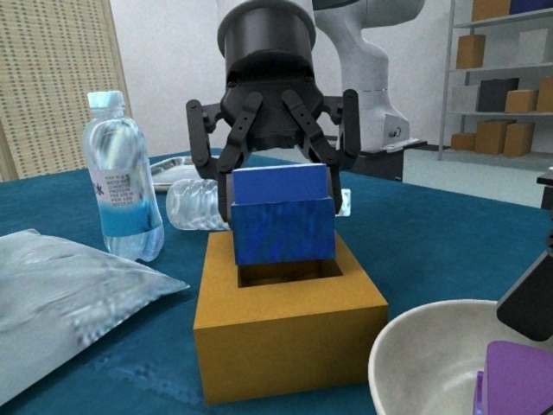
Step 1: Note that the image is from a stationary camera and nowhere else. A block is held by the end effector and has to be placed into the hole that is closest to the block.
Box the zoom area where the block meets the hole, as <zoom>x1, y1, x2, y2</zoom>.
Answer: <zoom>170, 100, 390, 320</zoom>
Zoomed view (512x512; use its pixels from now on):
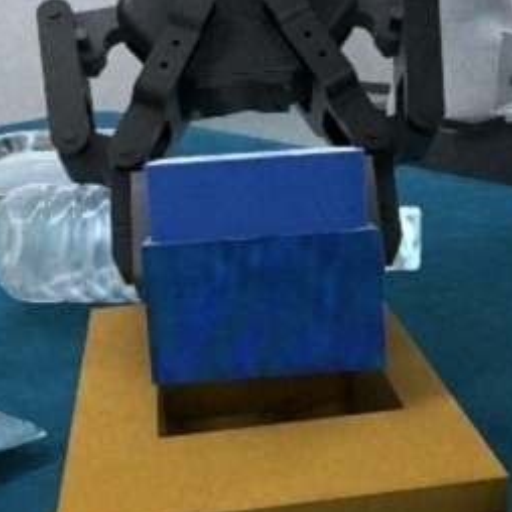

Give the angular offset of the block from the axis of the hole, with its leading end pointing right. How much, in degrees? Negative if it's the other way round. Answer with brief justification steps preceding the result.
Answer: Leading end at (264, 346)
50 mm back along its center line: (253, 181)
If it were straight, that would be at (254, 186)
The difference has a component of 0.6 px left
At about 3.47 px/mm, that's 0.6 / 3.47 = 0.2 mm
Its upper end leans asin(0.2 / 50) = 0° that way
Final answer: 0

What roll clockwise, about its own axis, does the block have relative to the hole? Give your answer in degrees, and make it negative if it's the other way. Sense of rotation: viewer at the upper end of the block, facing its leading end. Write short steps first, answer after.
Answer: Across its leading end, its midline runs from (161, 353) to (367, 338)
Matched to the hole, that would run from (161, 356) to (366, 336)
So it's rolled about 5° clockwise
Final answer: 5

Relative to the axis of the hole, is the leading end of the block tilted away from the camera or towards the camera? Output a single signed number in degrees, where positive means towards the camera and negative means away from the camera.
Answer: 11

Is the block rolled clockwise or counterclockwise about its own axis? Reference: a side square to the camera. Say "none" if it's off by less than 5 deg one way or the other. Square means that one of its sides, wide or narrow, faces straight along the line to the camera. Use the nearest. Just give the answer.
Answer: none
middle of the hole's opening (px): (266, 366)
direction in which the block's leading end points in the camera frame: [0.07, 0.99, 0.14]
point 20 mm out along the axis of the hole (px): (262, 306)
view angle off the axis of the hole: 63 deg
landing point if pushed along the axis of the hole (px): (266, 365)
